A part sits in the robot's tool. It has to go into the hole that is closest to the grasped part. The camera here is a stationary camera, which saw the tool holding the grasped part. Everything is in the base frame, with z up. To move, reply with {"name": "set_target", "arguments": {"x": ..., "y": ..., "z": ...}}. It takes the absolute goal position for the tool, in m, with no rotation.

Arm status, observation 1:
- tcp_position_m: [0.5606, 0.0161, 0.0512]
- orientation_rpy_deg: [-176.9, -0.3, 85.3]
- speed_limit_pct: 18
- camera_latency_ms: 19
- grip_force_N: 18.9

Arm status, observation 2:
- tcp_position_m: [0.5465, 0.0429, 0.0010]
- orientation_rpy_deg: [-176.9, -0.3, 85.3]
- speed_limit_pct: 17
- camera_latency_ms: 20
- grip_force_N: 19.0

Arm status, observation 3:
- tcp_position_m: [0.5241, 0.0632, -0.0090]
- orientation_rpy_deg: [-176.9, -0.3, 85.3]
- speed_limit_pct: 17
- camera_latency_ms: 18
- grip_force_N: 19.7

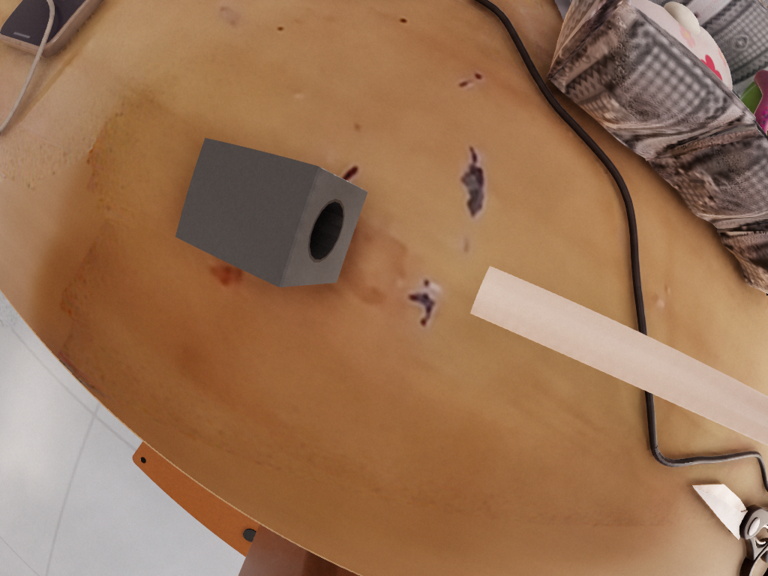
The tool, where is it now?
[0.5241, 0.0632, -0.0090]
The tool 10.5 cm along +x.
{"name": "set_target", "arguments": {"x": 0.6291, "y": 0.0632, "z": -0.0090}}
